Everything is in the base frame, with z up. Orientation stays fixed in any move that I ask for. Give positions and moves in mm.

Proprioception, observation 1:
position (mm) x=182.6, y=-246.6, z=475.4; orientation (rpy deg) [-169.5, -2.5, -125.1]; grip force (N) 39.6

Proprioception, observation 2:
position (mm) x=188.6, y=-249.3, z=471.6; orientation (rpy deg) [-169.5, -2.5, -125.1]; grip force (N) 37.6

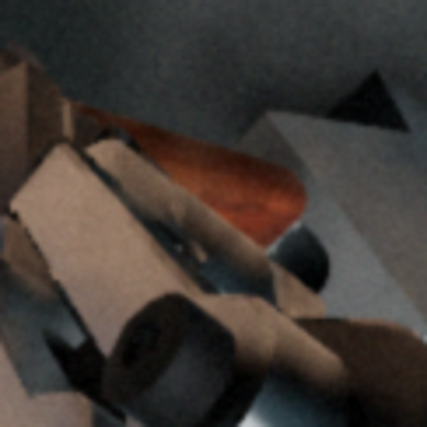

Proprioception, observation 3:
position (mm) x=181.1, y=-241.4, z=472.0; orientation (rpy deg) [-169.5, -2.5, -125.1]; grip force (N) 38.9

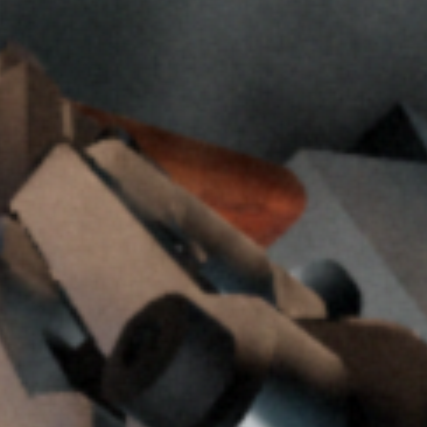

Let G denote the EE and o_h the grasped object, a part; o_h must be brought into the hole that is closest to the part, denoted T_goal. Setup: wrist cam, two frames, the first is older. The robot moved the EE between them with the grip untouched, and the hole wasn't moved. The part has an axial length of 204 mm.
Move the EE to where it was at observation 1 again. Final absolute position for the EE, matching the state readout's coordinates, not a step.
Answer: x=182.6, y=-246.6, z=475.4
